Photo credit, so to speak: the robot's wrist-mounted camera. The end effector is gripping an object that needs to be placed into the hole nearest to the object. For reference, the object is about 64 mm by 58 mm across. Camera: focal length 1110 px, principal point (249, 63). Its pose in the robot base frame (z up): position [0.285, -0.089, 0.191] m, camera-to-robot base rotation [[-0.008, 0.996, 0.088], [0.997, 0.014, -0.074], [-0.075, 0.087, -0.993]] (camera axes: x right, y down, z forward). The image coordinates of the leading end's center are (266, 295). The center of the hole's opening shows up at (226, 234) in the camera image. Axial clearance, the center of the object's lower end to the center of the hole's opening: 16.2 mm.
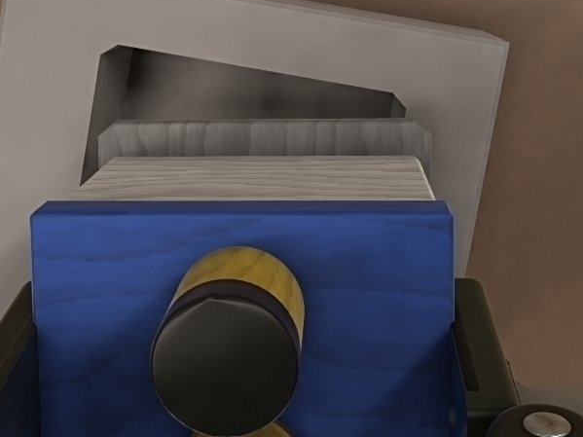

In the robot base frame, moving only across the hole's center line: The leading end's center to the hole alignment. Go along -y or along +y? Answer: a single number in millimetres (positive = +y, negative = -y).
-8.9
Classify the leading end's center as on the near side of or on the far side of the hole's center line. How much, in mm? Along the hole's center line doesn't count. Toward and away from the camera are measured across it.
4.4 mm to the far side
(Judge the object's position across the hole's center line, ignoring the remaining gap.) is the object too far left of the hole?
no
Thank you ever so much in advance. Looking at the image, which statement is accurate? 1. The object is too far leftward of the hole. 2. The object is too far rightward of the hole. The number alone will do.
2
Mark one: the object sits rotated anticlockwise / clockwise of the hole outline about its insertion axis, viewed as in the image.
anticlockwise
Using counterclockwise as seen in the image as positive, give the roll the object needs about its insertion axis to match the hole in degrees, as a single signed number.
-11
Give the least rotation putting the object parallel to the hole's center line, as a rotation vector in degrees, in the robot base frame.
[0, 0, 0]
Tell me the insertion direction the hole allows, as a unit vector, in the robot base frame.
[0.00, 0.00, -1.00]
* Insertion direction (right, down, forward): [0.08, -0.09, 0.99]
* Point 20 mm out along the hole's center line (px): (215, 261)
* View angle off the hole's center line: 15°
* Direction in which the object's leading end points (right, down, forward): [0.08, -0.09, 0.99]
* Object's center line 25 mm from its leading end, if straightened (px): (256, 342)
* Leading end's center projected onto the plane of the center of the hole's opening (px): (271, 270)
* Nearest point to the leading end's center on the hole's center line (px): (217, 255)
